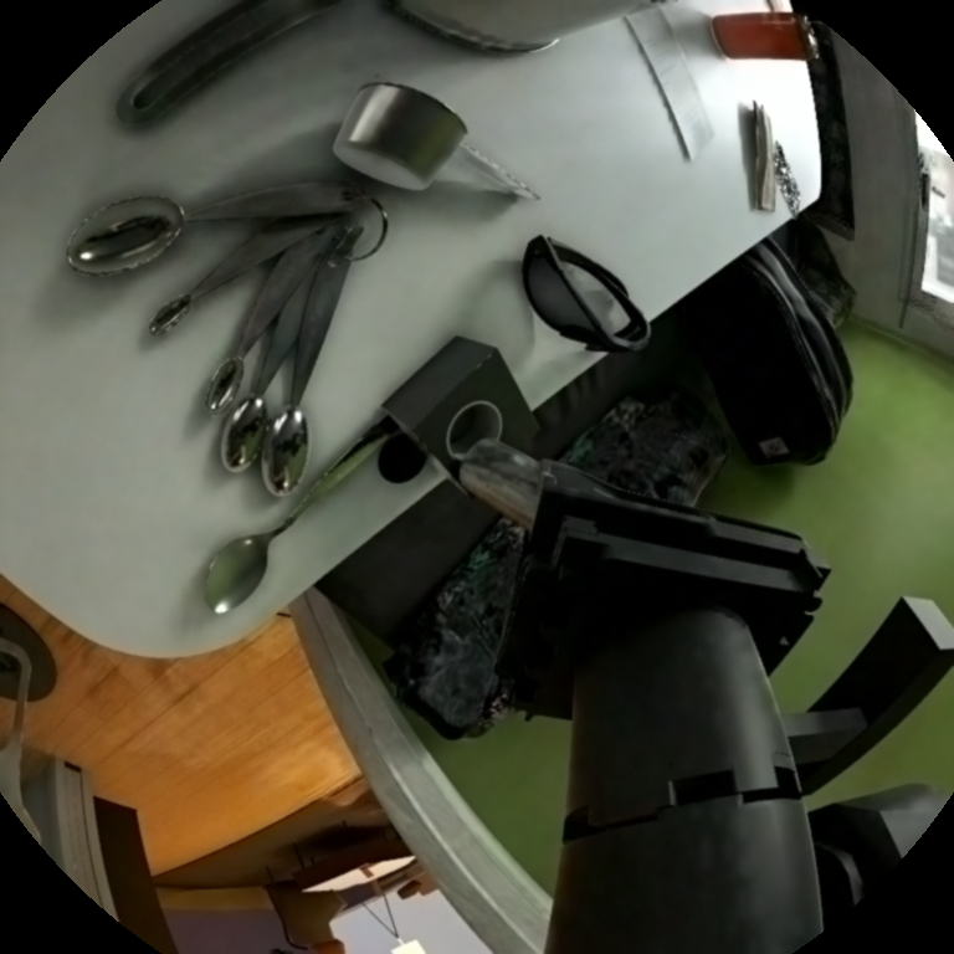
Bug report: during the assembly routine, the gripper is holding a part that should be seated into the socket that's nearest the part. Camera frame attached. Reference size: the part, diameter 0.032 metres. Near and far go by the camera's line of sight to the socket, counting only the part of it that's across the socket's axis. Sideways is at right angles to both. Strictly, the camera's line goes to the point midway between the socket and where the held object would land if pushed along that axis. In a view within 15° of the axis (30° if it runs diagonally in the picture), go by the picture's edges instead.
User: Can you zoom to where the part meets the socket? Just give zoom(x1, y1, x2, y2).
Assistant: zoom(390, 350, 600, 560)
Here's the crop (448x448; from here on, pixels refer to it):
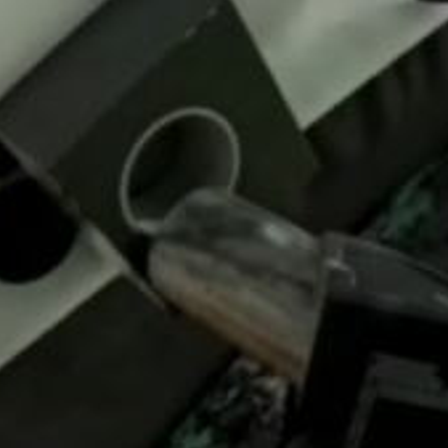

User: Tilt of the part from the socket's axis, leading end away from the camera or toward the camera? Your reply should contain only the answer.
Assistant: Toward

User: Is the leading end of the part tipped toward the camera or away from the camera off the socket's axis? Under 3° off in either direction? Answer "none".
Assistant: Toward

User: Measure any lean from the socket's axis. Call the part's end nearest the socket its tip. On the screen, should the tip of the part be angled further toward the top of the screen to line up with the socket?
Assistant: Yes

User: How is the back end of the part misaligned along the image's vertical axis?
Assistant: Tilted up

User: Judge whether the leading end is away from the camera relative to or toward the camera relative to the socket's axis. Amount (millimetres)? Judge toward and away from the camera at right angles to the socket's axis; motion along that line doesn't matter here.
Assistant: 14.9 mm away

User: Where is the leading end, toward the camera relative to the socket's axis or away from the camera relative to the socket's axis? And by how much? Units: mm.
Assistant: 14.9 mm away

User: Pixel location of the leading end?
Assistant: (196, 244)

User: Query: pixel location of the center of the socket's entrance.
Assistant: (182, 176)

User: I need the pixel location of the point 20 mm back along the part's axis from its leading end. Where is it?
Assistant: (251, 277)

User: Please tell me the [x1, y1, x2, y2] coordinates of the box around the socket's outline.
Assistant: [126, 113, 234, 236]

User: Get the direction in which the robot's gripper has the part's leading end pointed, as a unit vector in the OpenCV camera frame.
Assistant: [-0.66, -0.42, 0.63]

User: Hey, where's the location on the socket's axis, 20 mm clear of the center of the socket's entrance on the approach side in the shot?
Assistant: (231, 207)

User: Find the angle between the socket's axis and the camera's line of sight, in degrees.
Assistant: 42

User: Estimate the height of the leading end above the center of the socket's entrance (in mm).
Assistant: 2.6

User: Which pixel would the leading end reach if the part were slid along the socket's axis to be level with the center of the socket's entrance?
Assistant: (190, 240)
